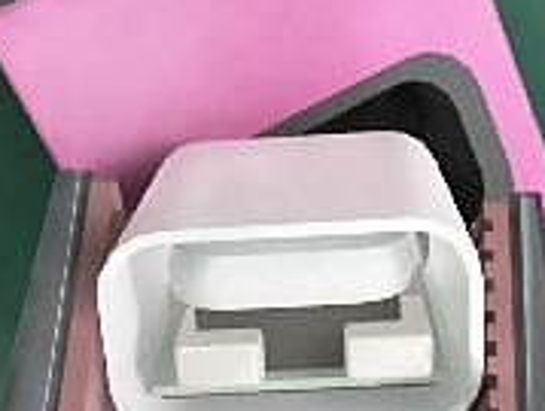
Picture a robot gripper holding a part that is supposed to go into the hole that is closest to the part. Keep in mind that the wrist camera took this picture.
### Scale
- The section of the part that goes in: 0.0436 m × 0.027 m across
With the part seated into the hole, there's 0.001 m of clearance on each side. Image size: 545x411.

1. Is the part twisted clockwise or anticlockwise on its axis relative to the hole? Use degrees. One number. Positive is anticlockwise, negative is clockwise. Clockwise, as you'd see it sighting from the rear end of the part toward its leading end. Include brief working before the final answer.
Across its leading end, its midline runs from (162, 224) to (436, 209)
Matched to the hole, that would run from (176, 268) to (426, 162)
So it's rolled about 21° clockwise
So: -21
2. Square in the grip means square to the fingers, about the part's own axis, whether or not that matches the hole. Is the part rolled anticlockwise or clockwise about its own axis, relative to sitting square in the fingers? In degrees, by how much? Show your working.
Across its leading end, its midline runs from (162, 224) to (436, 209)
Square in the fingers, that would run from (161, 209) to (435, 223)
So it's rolled about 6° anticlockwise
So: 6 degrees anticlockwise
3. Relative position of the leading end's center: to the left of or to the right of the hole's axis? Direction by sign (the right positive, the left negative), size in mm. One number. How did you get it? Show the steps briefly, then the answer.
Leading end at (298, 216), hole at (349, 204)
Gap along the axis ≈ 7.9 mm
Pushed straight in, it lands at (287, 204)
Its miss has a component of 62.6 px to the left
Scale that way ≈ 5.93 px/mm
Offset = 62.6 / 5.93 = 10.6 mm
So: -10.6
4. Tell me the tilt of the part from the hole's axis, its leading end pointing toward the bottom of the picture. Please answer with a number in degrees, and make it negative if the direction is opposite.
-2
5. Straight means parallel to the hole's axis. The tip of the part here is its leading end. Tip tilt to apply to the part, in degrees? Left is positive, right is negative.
+15°
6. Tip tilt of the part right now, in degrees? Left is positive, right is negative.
-15°
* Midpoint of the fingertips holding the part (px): (299, 213)
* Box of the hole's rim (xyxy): [207, 80, 483, 322]
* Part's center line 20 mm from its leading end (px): (296, 261)
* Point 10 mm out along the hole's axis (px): (367, 220)
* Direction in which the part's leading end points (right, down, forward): [0.01, -0.36, 0.93]
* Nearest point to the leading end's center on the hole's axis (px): (363, 216)
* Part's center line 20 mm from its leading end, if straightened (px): (334, 254)
